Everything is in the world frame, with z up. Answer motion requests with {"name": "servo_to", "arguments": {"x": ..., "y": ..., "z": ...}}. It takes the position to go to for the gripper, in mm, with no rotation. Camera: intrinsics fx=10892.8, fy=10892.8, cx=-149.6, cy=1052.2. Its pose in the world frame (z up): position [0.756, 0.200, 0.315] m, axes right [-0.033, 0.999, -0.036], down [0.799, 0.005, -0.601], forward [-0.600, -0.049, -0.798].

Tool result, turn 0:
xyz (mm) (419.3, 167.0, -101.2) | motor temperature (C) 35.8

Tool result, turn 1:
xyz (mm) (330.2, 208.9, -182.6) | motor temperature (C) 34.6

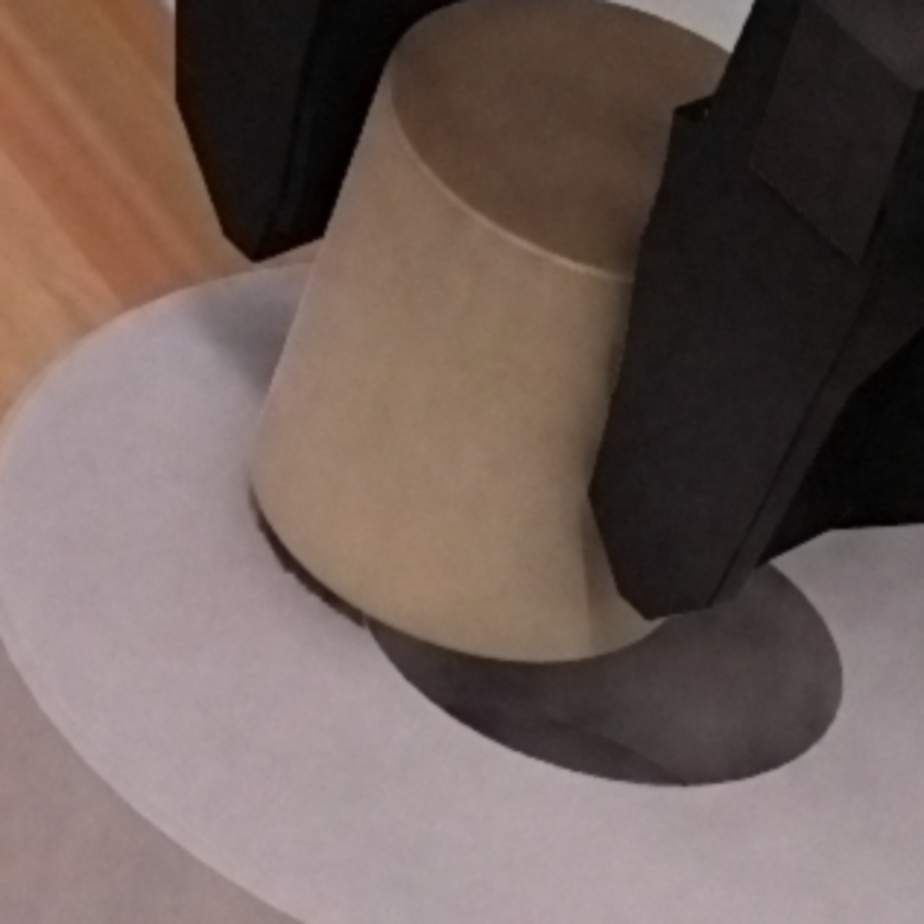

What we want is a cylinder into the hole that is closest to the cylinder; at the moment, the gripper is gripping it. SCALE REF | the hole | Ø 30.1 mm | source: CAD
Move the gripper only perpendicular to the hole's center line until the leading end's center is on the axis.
{"name": "servo_to", "arguments": {"x": 337.6, "y": 217.2, "z": -182.7}}
